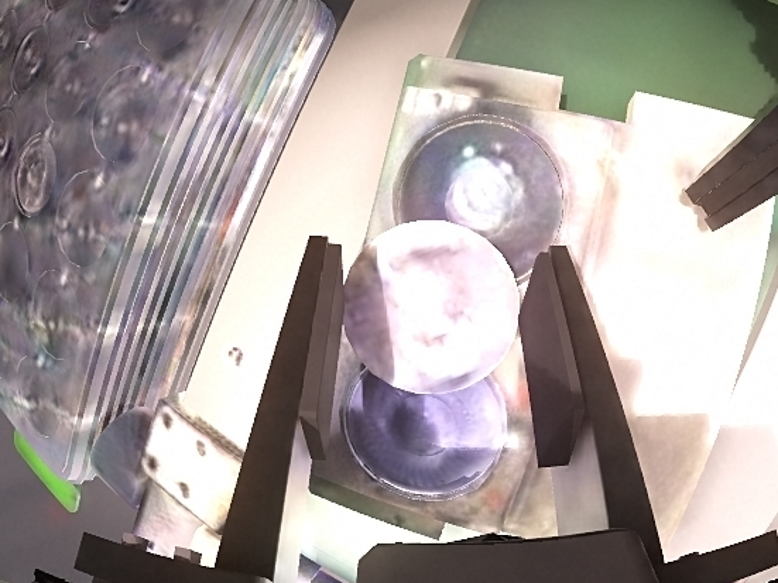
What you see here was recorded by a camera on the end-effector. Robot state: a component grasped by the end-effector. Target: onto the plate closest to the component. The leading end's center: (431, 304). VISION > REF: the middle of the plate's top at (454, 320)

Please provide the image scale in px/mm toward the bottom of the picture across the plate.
3.6
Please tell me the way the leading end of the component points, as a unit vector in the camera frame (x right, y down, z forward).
[0.01, 0.44, 0.90]
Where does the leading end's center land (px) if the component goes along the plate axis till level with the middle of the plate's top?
(442, 299)
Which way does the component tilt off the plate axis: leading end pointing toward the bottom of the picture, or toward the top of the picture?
down
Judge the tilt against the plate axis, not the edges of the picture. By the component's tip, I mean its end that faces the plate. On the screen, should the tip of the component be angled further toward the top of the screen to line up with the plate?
Yes
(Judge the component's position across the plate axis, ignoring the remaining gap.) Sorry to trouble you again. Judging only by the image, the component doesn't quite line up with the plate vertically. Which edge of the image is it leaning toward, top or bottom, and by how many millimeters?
Top, 5.8 mm
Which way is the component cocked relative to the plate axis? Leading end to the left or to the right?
left
